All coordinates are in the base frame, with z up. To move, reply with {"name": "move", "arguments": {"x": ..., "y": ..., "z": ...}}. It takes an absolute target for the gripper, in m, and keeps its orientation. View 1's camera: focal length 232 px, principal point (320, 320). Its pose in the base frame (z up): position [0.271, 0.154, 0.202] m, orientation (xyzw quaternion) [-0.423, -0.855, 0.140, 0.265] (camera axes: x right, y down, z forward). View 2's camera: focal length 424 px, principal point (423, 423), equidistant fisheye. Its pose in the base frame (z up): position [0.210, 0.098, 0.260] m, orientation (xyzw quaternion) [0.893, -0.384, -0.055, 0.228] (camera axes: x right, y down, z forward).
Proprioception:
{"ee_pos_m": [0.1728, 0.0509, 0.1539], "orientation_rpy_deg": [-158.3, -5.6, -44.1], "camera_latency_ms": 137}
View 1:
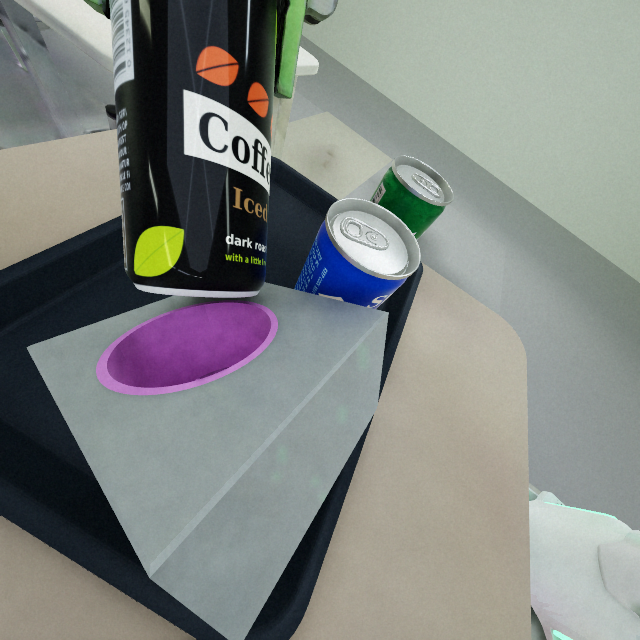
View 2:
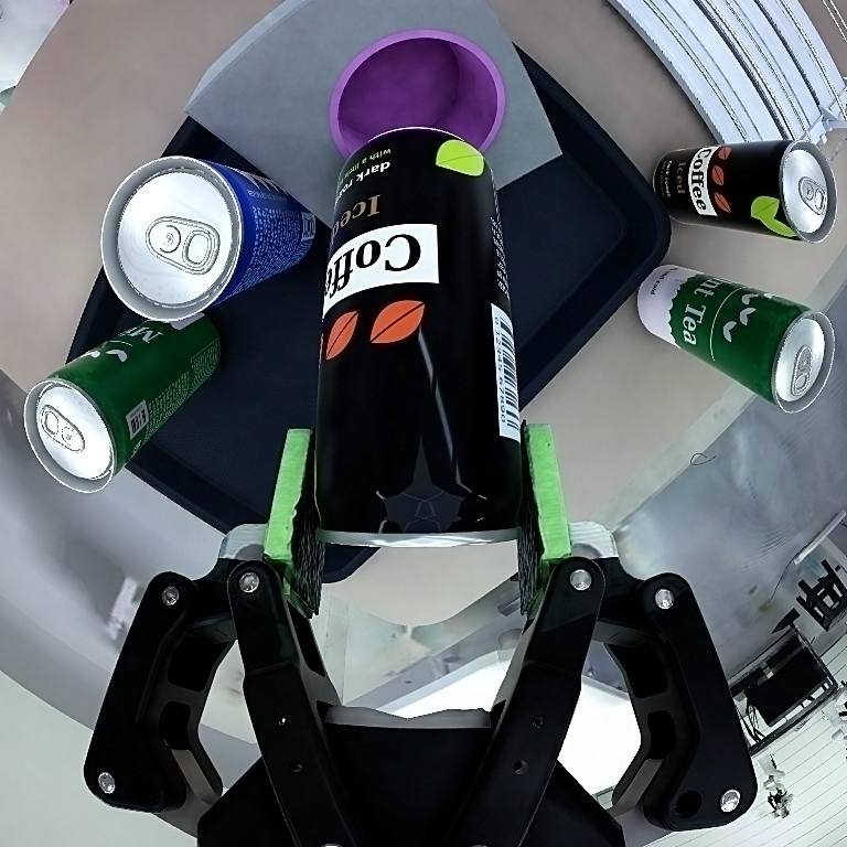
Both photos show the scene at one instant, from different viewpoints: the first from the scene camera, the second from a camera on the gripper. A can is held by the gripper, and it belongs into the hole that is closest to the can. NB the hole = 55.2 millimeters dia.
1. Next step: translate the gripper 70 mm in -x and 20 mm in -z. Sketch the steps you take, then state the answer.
Now at [0.1728, 0.0509, 0.1539]
Move by [-0.0700, 0.0000, -0.0200]
x: 0.1728 - 0.0700 = 0.1028
y: 0.0509 + 0.0000 = 0.0509
z: 0.1539 - 0.0200 = 0.1339
Answer: {"name": "move", "arguments": {"x": 0.1028, "y": 0.0509, "z": 0.1339}}
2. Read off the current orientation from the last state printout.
[-158.3, -5.6, -44.1]
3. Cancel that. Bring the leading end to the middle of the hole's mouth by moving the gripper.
{"name": "move", "arguments": {"x": 0.1898, "y": 0.0659, "z": 0.1590}}
